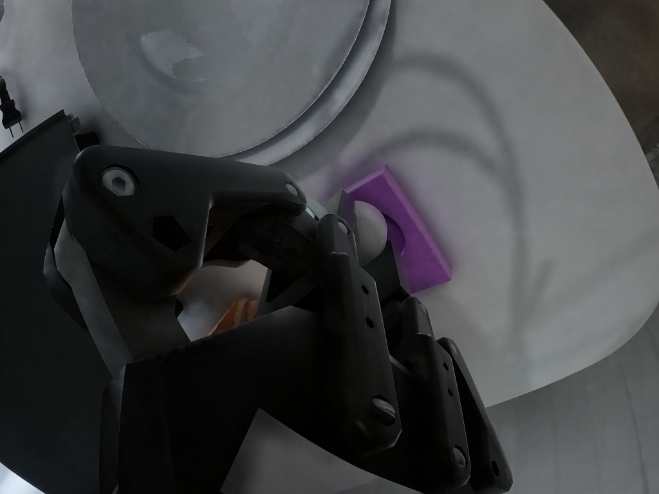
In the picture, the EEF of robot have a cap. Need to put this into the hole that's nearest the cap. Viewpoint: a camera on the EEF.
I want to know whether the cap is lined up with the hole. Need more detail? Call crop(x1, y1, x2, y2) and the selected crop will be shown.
crop(260, 130, 420, 290)
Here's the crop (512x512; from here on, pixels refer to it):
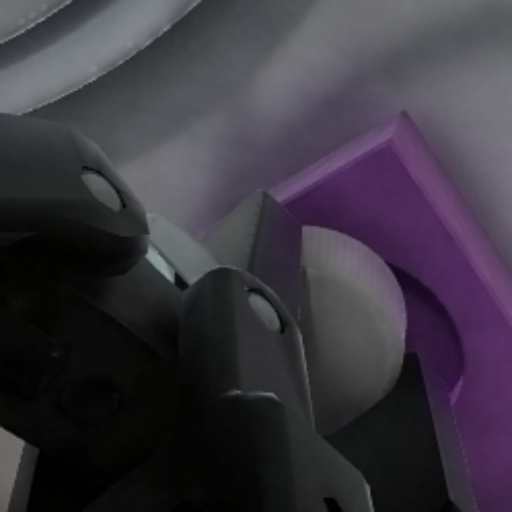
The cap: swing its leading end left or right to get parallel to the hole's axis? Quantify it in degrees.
11° right
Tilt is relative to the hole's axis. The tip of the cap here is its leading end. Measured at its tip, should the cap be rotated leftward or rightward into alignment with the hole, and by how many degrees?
Rightward, 11°
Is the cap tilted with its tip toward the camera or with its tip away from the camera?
It's tilted 5° with its tip away from the camera.
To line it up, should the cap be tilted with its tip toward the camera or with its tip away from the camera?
Tilt it 5° with its tip toward the camera.
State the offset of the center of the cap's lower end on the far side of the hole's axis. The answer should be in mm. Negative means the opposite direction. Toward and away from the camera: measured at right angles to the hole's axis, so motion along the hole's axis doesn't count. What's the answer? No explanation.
-5.9
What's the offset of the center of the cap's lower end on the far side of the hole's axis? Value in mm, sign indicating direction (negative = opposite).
-5.9
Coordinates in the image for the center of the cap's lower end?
(302, 318)
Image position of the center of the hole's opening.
(348, 355)
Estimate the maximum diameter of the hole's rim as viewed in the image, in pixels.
232
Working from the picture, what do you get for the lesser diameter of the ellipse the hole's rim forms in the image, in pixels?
189
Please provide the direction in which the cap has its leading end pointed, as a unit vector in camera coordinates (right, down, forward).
[0.11, -0.56, 0.82]
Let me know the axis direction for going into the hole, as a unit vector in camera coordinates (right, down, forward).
[0.32, -0.55, 0.77]
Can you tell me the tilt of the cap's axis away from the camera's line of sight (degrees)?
31
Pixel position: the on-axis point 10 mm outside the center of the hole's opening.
(332, 394)
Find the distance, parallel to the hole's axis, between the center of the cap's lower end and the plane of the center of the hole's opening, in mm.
4.8 mm
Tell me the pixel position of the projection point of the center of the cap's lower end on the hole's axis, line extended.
(341, 373)
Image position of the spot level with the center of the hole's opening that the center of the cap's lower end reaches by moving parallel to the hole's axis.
(310, 301)
